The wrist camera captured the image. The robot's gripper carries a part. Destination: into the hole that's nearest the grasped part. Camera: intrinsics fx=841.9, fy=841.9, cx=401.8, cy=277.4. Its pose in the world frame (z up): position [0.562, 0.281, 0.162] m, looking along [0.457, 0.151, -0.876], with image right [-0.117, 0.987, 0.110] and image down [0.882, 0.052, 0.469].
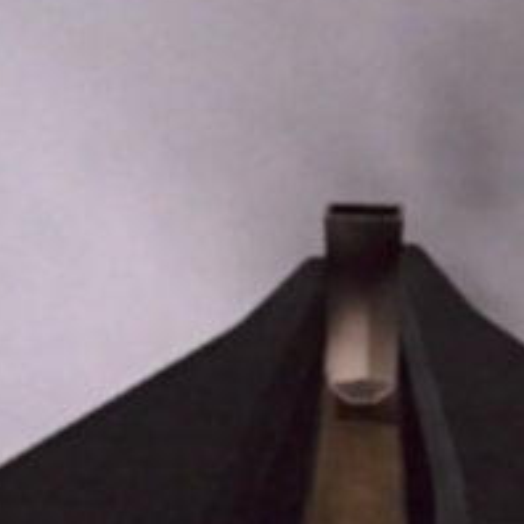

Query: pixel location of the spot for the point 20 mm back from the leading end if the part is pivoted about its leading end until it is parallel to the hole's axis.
(381, 329)
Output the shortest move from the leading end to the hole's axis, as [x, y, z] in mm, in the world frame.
[0.0, 2.7, -0.2]
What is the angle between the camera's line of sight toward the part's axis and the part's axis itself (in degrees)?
46
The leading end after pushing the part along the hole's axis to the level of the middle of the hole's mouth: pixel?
(357, 408)
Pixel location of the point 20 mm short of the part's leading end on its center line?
(363, 303)
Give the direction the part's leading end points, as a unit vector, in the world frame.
[0.98, 0.09, -0.15]
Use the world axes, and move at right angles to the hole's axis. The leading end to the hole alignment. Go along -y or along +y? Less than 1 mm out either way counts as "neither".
+y
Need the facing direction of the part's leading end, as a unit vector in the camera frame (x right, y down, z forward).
[-0.04, 0.81, 0.59]
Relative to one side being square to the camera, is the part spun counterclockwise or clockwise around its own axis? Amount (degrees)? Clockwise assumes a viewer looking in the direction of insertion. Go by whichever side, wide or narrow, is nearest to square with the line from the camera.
1° clockwise
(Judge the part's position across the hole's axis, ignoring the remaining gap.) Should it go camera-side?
No.
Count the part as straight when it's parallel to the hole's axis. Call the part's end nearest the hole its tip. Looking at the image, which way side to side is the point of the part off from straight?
Right
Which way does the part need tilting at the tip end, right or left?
Left
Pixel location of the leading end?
(362, 394)
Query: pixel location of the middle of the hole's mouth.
(372, 408)
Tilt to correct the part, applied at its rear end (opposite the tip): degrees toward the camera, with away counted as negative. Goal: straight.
13°
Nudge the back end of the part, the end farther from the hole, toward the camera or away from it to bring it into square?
Toward the camera
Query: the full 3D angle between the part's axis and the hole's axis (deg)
17
